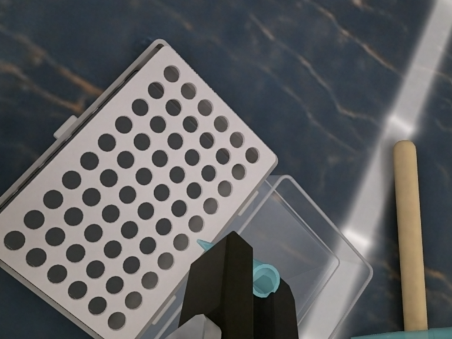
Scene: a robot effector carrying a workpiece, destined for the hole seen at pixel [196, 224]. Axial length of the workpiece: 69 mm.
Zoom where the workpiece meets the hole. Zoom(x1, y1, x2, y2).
zoom(130, 180, 230, 280)
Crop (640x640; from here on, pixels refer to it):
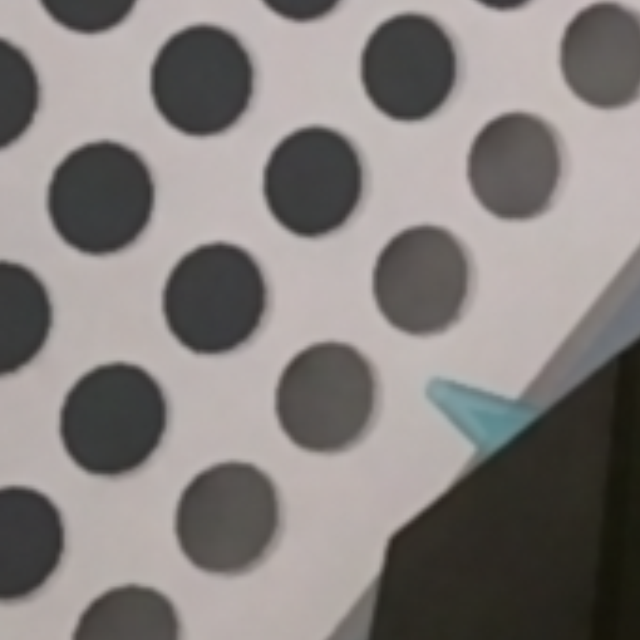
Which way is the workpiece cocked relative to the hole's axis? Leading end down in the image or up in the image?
up
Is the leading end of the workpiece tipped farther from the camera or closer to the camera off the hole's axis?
farther
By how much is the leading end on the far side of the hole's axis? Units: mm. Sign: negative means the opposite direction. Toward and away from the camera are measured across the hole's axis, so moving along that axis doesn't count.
-2.6
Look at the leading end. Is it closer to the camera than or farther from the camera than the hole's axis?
closer
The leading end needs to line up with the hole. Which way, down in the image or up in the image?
up
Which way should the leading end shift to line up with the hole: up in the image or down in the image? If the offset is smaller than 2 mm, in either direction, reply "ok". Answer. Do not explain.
up
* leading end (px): (436, 389)
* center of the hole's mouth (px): (426, 280)
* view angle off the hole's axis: 20°
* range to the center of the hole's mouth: 21.7 cm
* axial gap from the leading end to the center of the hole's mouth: 14.4 mm
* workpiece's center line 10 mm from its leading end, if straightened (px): (490, 406)
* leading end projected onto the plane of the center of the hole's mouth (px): (366, 367)
